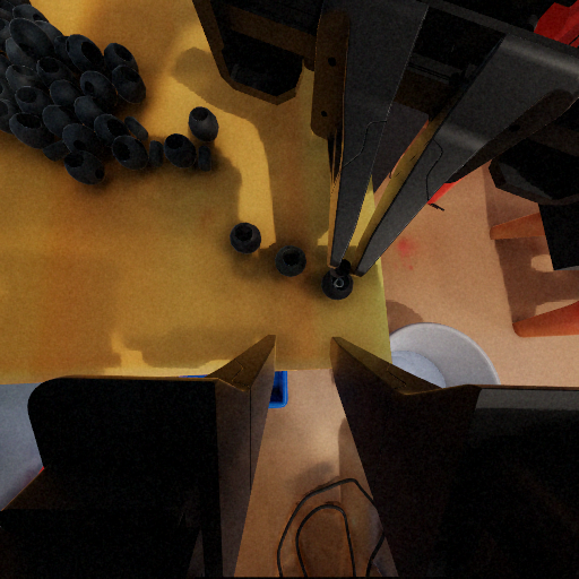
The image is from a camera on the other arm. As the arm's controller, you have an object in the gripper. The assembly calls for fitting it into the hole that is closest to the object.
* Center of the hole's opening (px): (340, 281)
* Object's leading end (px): (337, 270)
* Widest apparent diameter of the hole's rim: 17 px
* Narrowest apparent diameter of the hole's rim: 16 px
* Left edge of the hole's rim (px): (332, 281)
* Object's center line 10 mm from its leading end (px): (341, 268)
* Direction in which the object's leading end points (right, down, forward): [0.03, 0.00, 1.00]
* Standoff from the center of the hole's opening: 9.5 mm
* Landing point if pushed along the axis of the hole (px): (332, 274)

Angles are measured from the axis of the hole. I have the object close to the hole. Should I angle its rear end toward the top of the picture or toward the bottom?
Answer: Top

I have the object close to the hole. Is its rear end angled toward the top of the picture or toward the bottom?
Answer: Bottom

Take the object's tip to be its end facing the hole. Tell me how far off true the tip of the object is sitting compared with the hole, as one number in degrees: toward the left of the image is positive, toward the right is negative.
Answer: -4°

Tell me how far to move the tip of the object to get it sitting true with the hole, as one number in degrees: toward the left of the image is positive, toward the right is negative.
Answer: 4°

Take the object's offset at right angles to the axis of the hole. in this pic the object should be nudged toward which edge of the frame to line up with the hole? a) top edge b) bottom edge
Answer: b

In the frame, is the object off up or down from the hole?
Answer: up

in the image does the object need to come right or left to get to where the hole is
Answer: right
